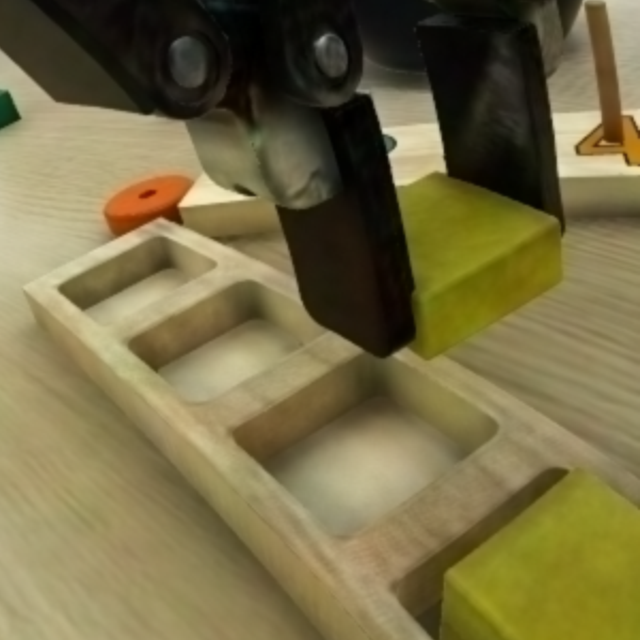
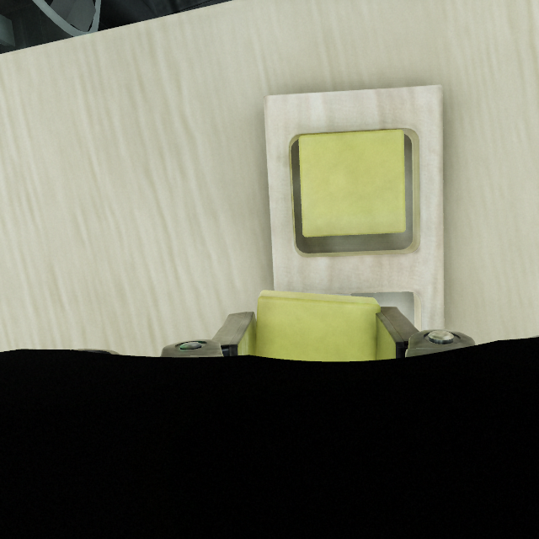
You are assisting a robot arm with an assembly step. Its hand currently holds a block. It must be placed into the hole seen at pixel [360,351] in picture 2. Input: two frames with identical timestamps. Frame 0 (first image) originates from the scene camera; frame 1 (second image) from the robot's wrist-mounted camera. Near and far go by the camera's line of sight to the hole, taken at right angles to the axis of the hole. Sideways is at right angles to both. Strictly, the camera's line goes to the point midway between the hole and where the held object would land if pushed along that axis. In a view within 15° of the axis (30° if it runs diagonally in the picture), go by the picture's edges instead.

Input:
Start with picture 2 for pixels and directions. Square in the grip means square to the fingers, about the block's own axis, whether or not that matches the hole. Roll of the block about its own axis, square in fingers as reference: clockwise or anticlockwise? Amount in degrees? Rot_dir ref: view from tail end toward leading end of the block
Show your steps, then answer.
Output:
Across its leading end, its midline runs from [257, 344] to [371, 353]
Square in the fingers, that would run from [257, 351] to [371, 346]
So it's rolled about 7° clockwise
Answer: Clockwise, 7 degrees
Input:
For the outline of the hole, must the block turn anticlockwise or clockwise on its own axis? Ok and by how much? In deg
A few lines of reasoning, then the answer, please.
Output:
Across its leading end, its midline runs from [257, 344] to [371, 353]
Matched to the hole, that would run from [257, 350] to [371, 347]
So it's rolled about 6° clockwise
Answer: Anticlockwise, 6 degrees
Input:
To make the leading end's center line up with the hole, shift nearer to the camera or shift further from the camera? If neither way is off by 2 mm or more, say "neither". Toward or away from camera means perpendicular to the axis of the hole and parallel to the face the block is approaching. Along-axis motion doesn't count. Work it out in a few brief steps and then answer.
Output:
Picture 2: leading end at [314, 348], hole at [360, 351]
Picture 1: leading end at [439, 285], hole at [362, 429]
Let g be the gap along the axis, d the offset away from picture 2's camera, and s the offset to the right in picture 2
s ≈ -13.3 mm
In picture 2 it looks -4.4 mm out along the axis: 0.29 g + 0.95 d + 0.12 s = -4.4
In picture 1 it looks 20.7 mm out along the axis: 0.79 g + 0.45 d - 0.42 s = 20.7
Solving: g = 25.2 mm, d = -10.6 mm
Answer: Further
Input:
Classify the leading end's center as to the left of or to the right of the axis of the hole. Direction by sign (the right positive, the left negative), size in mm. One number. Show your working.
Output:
Leading end at [314, 348], hole at [360, 351]
Gap along the axis ≈ 25.3 mm
Pushed straight in, it lands at [313, 327]
Its miss has a component of 41.3 px to the left
Scale that way ≈ 3.11 px/mm
Offset = 41.3 / 3.11 = 13.3 mm
Answer: -13.3
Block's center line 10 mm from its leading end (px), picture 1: [430, 228]
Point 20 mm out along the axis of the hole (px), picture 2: [366, 371]
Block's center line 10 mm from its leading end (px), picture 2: [314, 359]
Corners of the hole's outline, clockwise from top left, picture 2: [296, 295], [421, 290], [423, 408], [301, 409]
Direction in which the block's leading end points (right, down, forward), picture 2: [0.06, -0.14, 0.99]
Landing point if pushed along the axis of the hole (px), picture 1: [449, 412]
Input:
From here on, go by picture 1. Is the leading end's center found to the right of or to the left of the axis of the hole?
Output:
Right
